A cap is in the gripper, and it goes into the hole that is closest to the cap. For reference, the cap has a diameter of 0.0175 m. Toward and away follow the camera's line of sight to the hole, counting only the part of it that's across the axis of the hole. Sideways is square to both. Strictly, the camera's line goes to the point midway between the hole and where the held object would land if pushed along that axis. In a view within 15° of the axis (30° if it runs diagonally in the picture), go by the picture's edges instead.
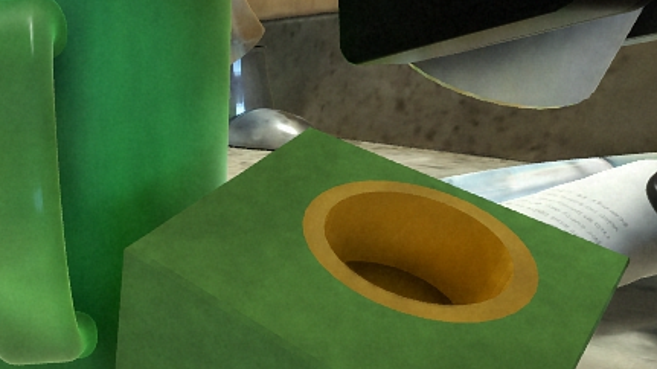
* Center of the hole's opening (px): (415, 242)
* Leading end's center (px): (486, 61)
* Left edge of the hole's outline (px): (327, 210)
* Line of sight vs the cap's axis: 70°
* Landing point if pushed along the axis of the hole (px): (399, 253)
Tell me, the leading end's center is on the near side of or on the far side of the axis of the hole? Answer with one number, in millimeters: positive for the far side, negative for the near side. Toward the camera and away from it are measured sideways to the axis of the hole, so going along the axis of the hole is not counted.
-3.3
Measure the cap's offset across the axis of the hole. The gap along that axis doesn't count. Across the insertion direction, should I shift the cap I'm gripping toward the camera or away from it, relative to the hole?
I should shift it away from the camera.
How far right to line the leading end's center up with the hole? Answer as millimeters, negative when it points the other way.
1.0
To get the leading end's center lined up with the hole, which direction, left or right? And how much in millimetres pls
Right, 1.0 mm
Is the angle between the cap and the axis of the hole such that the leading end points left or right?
Left
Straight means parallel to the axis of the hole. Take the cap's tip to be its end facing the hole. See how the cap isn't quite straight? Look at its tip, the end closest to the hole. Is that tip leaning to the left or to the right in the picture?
Left
